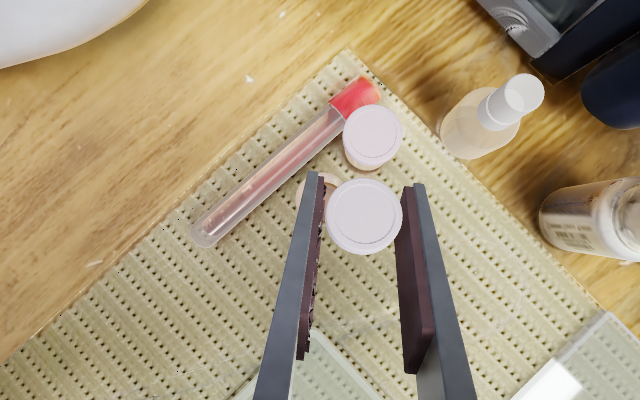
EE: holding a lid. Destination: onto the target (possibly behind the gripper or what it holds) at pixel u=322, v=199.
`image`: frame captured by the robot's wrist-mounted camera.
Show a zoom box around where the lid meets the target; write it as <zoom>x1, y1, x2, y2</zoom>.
<zoom>270, 120, 480, 330</zoom>
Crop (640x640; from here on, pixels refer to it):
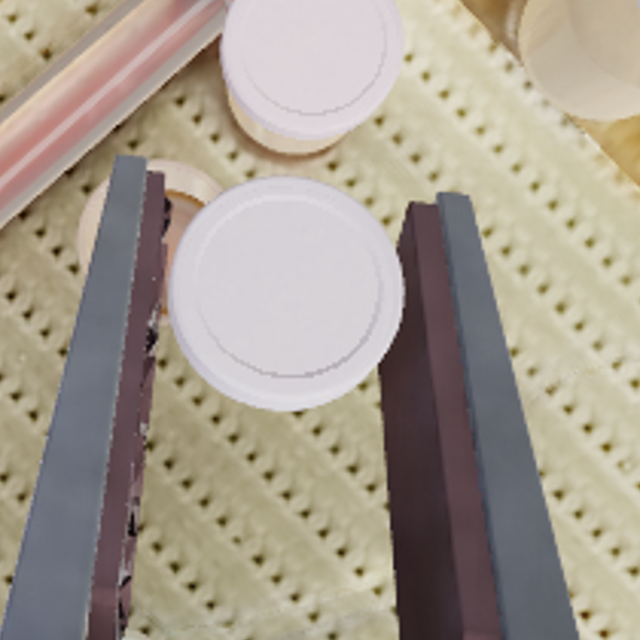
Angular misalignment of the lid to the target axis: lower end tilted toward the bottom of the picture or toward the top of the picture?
Down
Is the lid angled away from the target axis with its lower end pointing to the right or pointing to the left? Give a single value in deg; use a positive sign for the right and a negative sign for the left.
-4
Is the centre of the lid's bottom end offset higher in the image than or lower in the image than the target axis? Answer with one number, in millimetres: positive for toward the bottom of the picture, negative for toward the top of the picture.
+7.9
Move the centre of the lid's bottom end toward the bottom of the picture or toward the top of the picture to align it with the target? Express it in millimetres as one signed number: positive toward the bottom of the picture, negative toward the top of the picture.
-7.9
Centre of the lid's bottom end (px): [281, 297]
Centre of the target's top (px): [159, 241]
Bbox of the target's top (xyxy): [77, 159, 241, 324]
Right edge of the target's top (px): [243, 241]
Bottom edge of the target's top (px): [159, 325]
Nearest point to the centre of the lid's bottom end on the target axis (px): [149, 222]
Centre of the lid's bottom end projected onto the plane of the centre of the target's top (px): [265, 302]
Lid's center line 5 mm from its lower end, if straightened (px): [284, 297]
